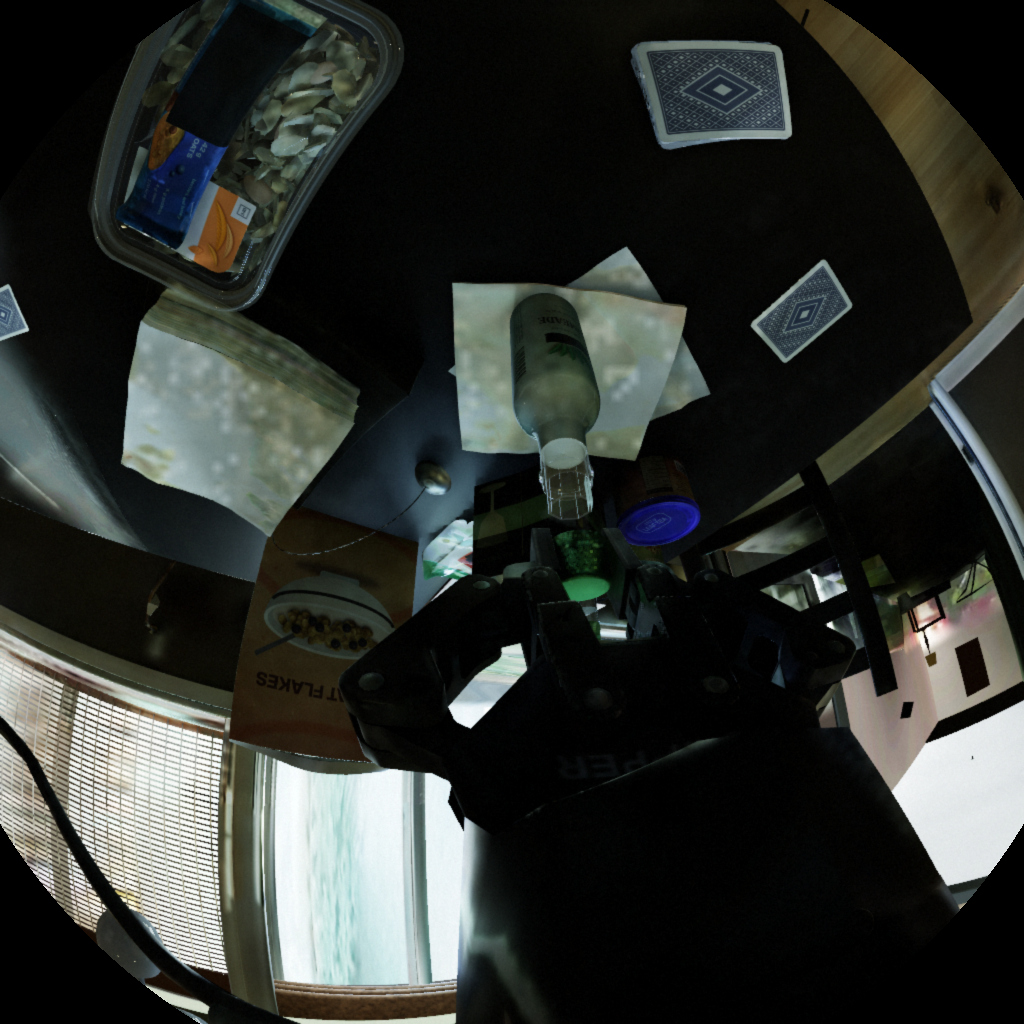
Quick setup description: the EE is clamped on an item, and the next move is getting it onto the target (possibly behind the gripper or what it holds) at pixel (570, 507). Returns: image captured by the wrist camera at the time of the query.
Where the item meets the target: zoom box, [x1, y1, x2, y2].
[500, 460, 670, 630]
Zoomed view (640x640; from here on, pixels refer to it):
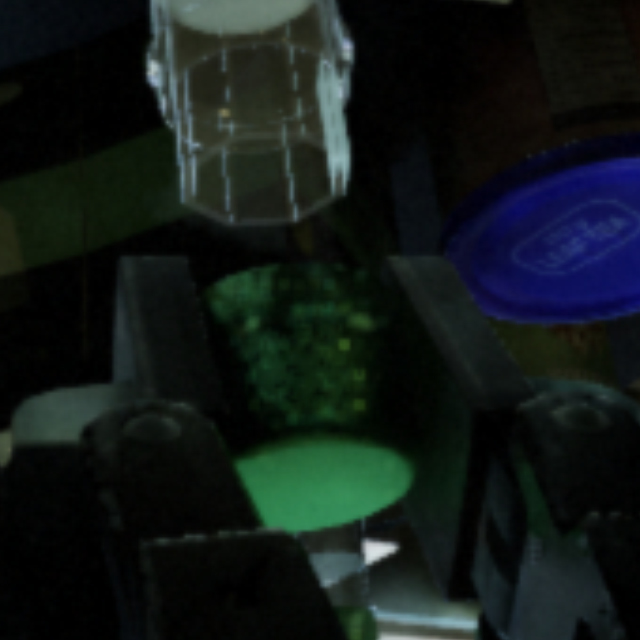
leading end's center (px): (284, 323)
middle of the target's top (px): (267, 180)
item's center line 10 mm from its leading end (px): (296, 405)
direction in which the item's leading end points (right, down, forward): [-0.04, -0.81, 0.58]
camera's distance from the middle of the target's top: 18.2 cm
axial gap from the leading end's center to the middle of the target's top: 20.8 mm
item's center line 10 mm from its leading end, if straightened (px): (293, 407)
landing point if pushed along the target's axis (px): (266, 165)

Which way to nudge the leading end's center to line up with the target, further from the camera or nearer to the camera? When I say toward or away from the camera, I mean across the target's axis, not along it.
further

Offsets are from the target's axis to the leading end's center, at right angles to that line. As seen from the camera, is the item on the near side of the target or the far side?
near

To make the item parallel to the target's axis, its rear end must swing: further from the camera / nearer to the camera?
further
